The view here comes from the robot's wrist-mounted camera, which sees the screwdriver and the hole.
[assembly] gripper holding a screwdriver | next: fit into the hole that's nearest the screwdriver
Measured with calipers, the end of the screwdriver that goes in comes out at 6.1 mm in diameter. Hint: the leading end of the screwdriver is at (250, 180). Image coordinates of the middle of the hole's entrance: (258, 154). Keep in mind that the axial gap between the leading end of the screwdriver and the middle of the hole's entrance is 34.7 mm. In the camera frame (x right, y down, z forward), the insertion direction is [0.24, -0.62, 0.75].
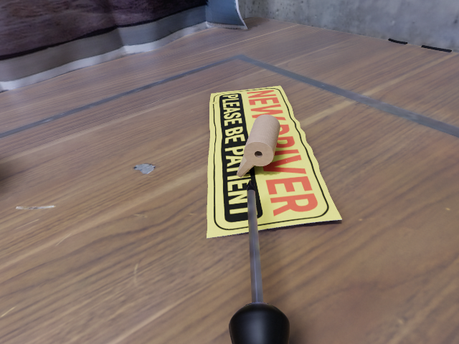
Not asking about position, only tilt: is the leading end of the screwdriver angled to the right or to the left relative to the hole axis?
left
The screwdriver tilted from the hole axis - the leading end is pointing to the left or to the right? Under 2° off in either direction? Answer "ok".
left
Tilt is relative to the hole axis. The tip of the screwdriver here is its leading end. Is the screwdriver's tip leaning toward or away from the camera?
It's leaning away from the camera.
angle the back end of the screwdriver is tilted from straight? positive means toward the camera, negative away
+4°
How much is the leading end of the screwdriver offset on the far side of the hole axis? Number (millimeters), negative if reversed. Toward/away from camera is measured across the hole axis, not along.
-0.1
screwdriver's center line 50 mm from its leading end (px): (253, 230)
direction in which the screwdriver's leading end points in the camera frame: [0.02, -0.61, 0.79]
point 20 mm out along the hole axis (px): (254, 168)
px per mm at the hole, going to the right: 1.2
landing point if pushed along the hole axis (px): (258, 154)
